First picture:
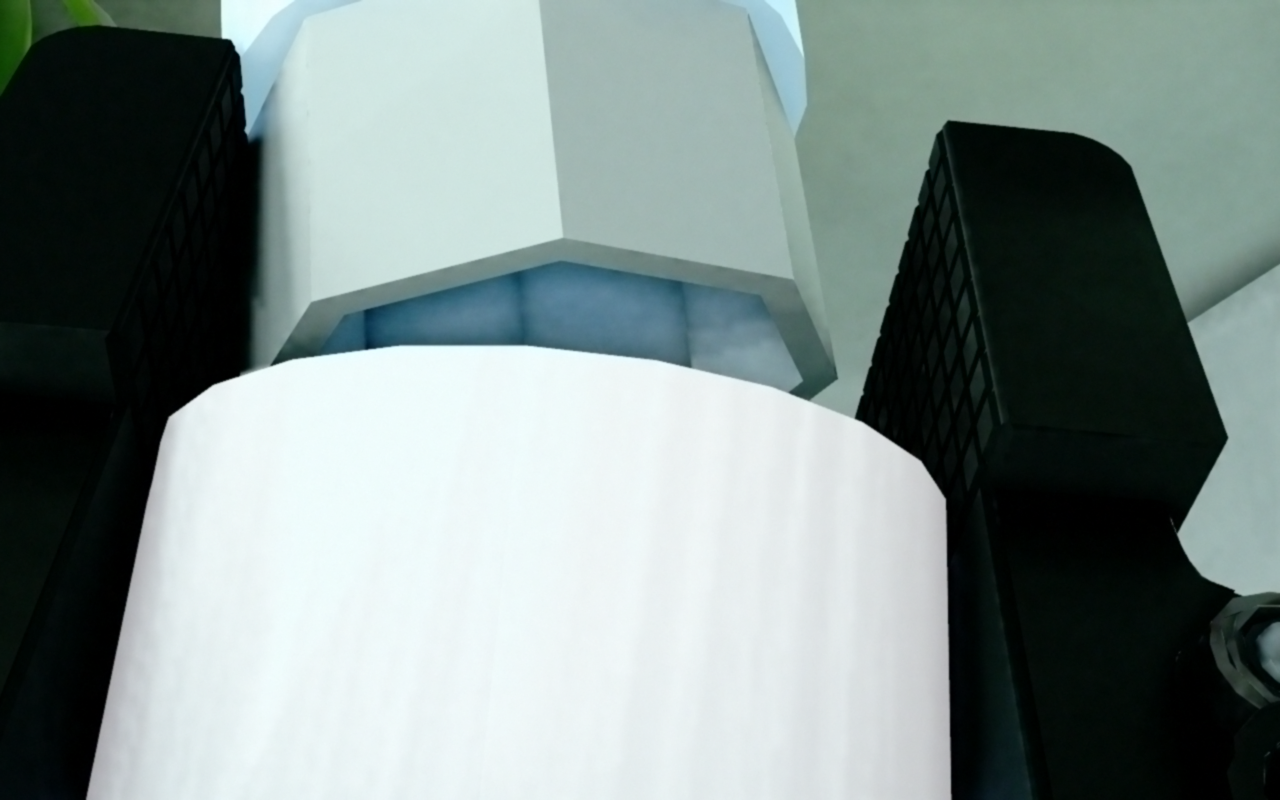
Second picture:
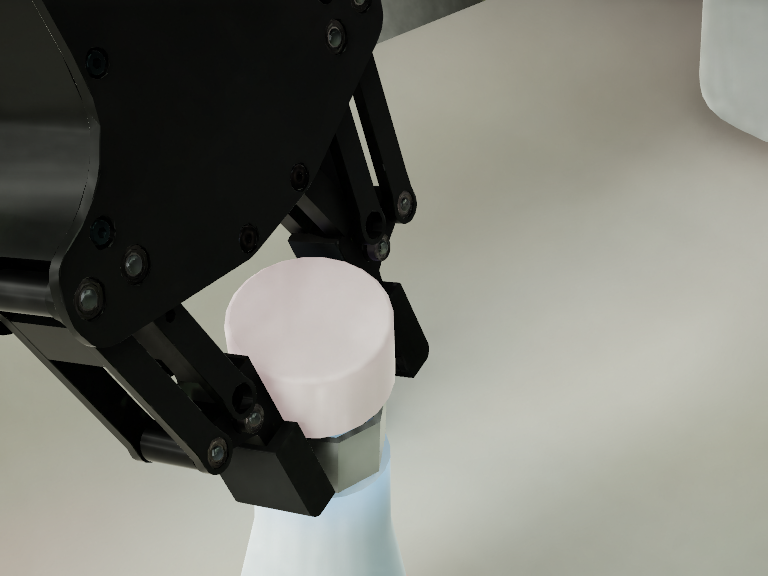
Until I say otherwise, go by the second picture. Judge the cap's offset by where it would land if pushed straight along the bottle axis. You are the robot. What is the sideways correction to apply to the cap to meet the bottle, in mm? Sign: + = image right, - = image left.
+2 mm
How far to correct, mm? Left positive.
-2 mm
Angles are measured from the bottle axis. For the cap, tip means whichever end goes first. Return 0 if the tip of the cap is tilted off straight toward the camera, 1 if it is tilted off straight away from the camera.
1
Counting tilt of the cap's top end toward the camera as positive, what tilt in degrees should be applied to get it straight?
-10°
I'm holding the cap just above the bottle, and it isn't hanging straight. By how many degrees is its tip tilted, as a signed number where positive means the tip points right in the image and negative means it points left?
3°
